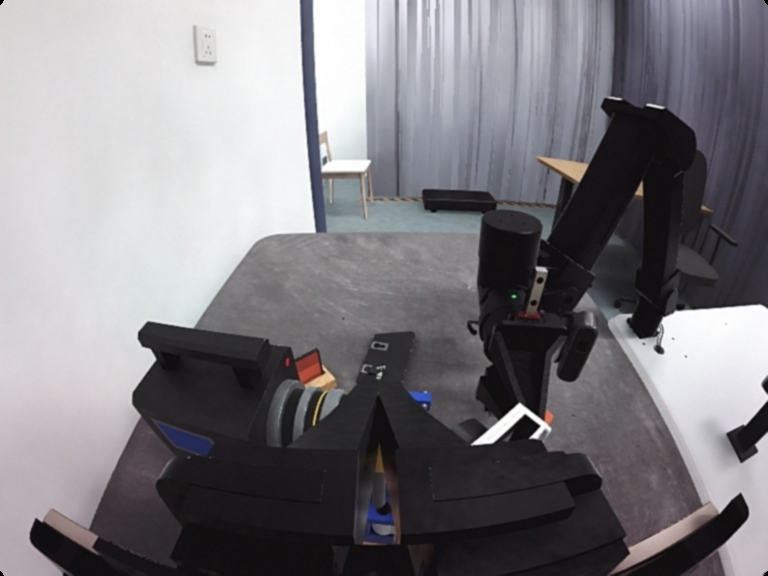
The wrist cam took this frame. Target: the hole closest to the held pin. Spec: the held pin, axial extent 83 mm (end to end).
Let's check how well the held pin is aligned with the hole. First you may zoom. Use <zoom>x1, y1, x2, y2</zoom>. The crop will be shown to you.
<zoom>320, 460, 420, 560</zoom>
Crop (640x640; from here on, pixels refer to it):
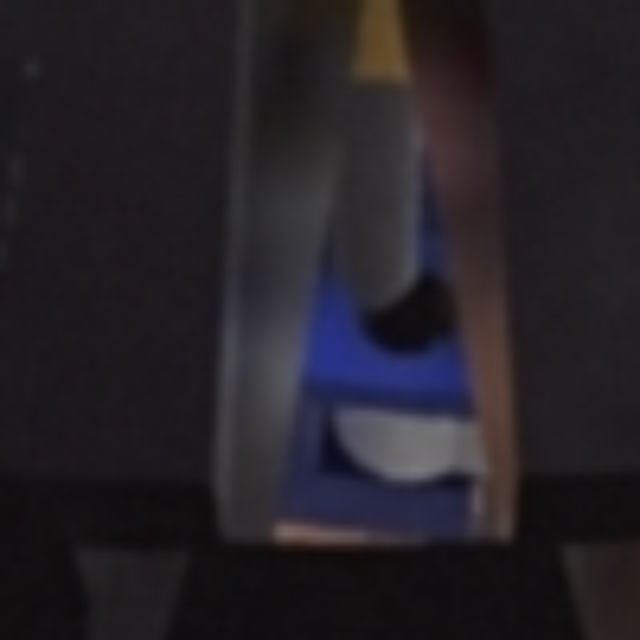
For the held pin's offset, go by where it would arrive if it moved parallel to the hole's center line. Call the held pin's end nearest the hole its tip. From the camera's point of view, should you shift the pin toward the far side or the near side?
The far side
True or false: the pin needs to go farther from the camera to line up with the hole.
True
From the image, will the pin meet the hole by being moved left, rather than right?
No
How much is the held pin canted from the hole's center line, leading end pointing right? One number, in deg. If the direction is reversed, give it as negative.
-1.3
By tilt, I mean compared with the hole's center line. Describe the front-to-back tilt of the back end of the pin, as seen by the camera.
Leaning away from the camera
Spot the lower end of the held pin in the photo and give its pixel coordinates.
(376, 290)
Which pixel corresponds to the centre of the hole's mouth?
(407, 311)
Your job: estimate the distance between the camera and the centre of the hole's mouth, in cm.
20.5 cm
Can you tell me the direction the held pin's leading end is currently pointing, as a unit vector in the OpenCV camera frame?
[-0.01, 0.88, 0.47]
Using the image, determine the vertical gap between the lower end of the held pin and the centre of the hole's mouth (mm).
11.9
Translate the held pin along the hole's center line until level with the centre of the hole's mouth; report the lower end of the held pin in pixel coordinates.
(379, 328)
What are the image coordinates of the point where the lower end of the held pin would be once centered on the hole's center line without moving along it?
(405, 271)
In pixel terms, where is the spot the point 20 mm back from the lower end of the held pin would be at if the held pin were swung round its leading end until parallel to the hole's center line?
(369, 215)
